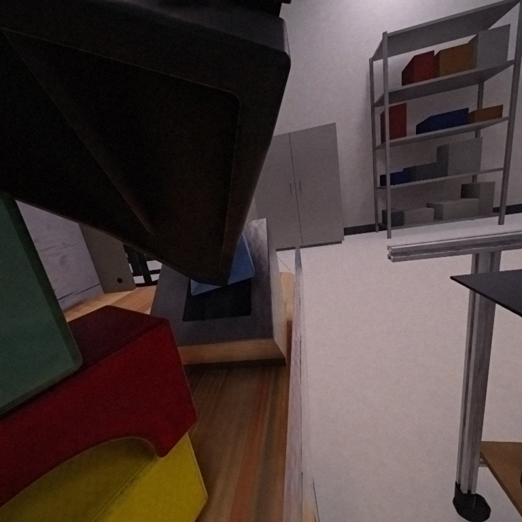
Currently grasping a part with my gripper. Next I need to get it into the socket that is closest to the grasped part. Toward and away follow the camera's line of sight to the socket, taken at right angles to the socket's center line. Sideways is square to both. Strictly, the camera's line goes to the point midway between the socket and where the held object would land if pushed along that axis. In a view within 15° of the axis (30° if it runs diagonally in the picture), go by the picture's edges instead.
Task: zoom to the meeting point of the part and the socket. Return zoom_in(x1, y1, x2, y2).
zoom_in(120, 210, 300, 390)
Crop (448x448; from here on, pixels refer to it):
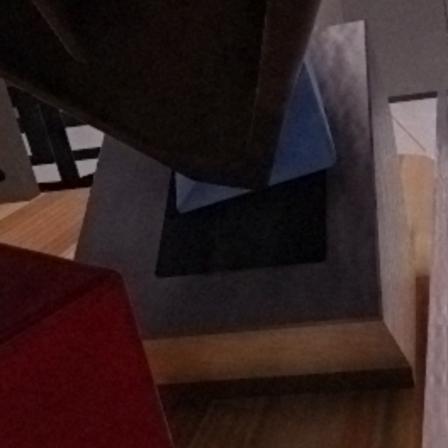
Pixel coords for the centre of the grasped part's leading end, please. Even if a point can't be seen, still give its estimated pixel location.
[249, 124]
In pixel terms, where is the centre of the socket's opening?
[245, 187]
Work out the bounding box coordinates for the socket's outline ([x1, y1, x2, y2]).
[153, 105, 326, 278]
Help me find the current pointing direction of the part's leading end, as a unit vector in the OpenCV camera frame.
[0.19, 0.58, 0.79]
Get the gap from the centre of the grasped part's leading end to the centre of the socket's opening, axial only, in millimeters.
3 mm
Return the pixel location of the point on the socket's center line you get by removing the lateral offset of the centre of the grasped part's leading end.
[239, 179]
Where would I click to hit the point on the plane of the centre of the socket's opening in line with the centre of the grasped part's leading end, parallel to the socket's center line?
[254, 133]
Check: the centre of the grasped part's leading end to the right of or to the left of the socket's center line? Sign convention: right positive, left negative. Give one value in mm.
7
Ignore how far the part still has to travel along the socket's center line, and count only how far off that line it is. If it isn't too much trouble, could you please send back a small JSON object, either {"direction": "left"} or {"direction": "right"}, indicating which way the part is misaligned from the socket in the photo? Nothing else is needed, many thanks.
{"direction": "right"}
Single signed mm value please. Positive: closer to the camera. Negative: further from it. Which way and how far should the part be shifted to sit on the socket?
9
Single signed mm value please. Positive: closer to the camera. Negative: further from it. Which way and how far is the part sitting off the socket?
-9
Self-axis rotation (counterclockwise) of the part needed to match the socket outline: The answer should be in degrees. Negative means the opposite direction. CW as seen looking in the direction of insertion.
-12
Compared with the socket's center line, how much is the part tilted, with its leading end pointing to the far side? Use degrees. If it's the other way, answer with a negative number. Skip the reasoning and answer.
-2
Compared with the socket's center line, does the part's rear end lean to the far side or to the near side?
far side
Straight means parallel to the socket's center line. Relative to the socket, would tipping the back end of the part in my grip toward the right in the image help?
No
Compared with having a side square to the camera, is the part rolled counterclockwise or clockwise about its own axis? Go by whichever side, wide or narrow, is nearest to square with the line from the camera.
clockwise
